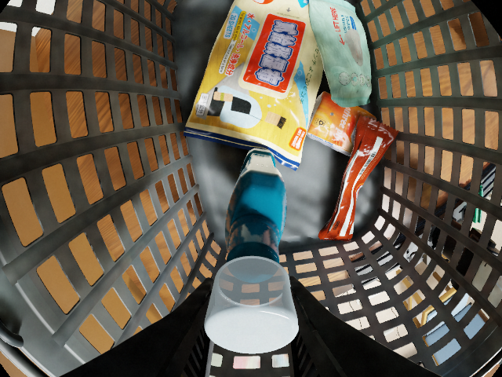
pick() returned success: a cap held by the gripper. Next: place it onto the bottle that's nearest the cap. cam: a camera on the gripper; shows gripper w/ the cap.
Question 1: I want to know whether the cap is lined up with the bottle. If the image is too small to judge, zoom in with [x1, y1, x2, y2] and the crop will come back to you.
[180, 230, 320, 370]
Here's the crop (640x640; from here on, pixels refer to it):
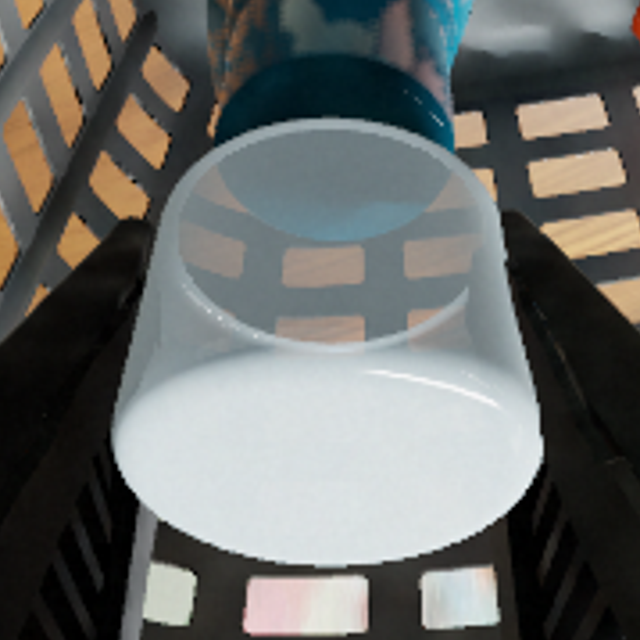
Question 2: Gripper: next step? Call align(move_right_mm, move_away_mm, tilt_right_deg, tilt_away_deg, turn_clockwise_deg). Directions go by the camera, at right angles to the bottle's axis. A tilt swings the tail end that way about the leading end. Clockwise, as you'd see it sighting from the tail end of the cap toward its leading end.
align(-0.1, -1.5, -1, 0, 0)
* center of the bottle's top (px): [334, 161]
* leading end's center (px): [331, 248]
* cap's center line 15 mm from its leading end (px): [328, 367]
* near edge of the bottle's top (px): [338, 60]
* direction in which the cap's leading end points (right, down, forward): [0.02, -0.32, 0.95]
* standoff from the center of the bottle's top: 11.7 mm
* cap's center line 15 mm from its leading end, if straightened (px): [325, 366]
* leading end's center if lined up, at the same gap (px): [330, 236]
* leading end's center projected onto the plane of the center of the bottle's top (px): [334, 172]
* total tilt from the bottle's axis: 1°
